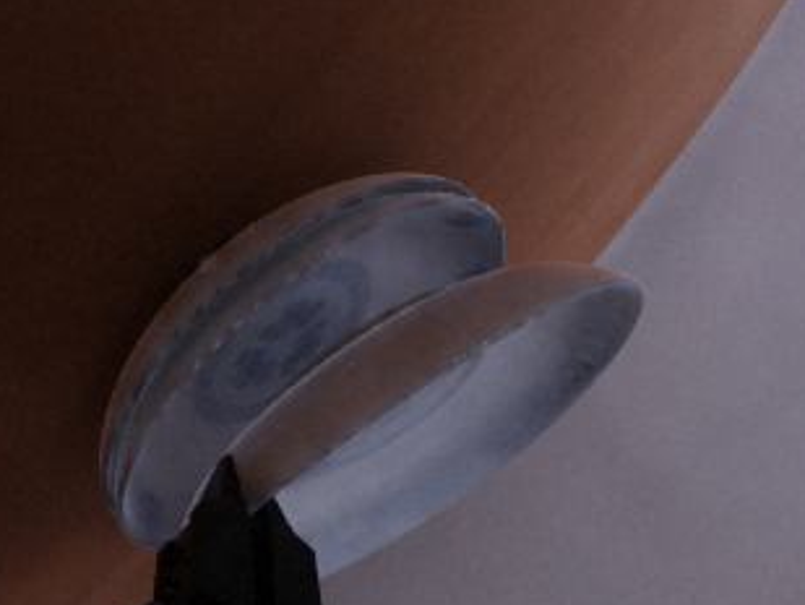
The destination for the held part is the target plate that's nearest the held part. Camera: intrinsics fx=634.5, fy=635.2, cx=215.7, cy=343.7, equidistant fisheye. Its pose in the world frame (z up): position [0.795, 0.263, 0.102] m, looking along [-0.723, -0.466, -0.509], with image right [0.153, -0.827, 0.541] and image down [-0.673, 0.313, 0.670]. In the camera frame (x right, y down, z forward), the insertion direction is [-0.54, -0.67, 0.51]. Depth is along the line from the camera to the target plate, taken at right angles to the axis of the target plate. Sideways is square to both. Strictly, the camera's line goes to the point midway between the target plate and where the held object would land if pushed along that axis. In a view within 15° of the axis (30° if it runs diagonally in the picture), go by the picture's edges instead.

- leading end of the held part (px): [374, 395]
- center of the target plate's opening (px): [335, 403]
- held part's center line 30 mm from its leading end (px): [416, 458]
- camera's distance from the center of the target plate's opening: 26.6 cm
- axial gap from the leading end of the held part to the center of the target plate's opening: 13.5 mm
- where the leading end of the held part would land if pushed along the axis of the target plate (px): [352, 370]
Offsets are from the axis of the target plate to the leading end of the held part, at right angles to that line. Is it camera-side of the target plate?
Yes.
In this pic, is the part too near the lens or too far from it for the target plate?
Too near
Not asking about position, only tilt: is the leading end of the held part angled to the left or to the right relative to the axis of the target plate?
right
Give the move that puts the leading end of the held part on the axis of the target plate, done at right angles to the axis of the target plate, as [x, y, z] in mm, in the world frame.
[-20.3, 1.0, 0.0]
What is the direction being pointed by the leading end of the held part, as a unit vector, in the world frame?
[0.07, -0.12, -0.99]
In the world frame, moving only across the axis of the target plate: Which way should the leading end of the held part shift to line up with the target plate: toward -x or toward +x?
-x
